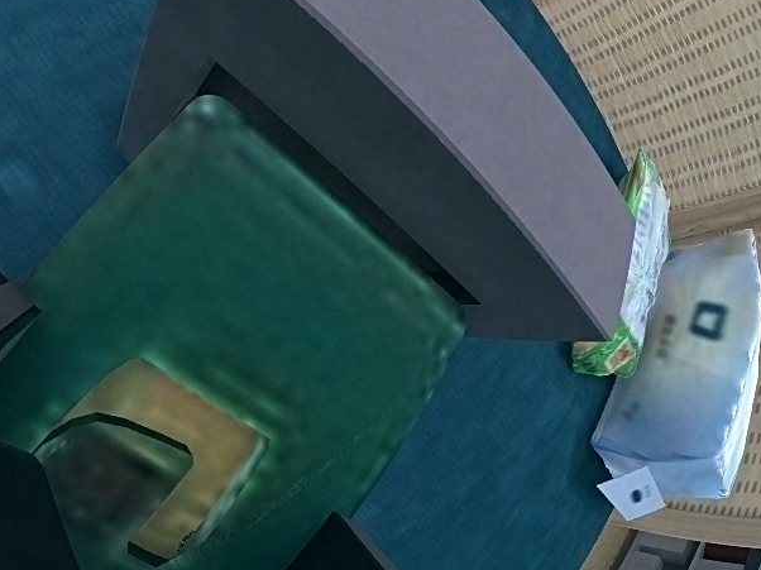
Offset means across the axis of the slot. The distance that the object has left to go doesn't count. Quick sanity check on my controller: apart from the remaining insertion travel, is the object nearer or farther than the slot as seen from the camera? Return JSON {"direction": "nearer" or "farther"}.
{"direction": "farther"}

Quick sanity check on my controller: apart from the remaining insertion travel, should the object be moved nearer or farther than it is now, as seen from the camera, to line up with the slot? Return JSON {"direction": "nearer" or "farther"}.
{"direction": "nearer"}

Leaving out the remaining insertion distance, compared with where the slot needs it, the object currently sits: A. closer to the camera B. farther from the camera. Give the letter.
B

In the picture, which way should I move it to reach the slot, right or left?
left

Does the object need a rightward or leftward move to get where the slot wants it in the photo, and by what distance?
Leftward, 1.5 mm

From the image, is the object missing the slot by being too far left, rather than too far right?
No
